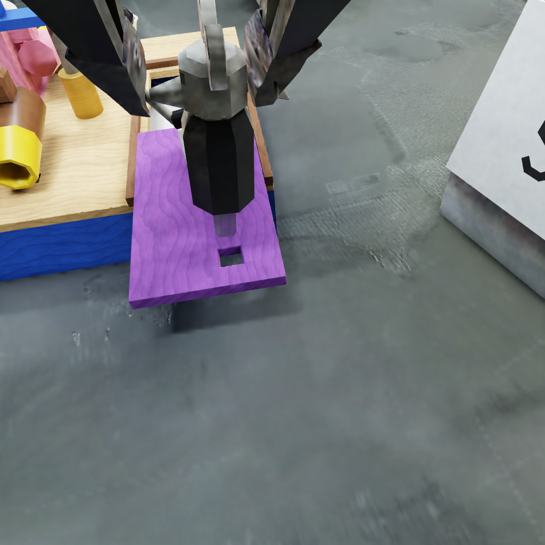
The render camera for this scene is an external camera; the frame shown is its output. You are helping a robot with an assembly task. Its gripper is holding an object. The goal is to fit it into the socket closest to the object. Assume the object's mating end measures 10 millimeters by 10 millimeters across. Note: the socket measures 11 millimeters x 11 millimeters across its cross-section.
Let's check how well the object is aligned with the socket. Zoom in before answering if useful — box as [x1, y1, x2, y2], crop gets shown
[150, 160, 300, 310]
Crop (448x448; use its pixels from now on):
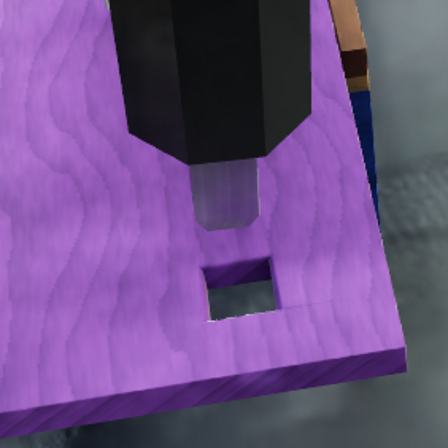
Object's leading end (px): (226,213)
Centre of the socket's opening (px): (238,286)
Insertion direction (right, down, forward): [0.06, 0.64, 0.77]
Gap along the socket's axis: 12 mm
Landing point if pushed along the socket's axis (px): (236,265)
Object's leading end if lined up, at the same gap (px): (228,234)
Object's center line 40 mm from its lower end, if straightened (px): (184,5)
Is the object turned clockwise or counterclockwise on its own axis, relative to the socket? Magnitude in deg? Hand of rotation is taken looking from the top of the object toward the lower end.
Counterclockwise, 1°
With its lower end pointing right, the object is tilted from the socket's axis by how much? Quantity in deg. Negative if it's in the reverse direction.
-5
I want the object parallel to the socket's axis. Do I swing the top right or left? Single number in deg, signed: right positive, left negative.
-5
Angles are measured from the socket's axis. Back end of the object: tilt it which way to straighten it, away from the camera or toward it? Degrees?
Away from the camera, 3°
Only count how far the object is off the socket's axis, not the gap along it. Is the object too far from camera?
Yes
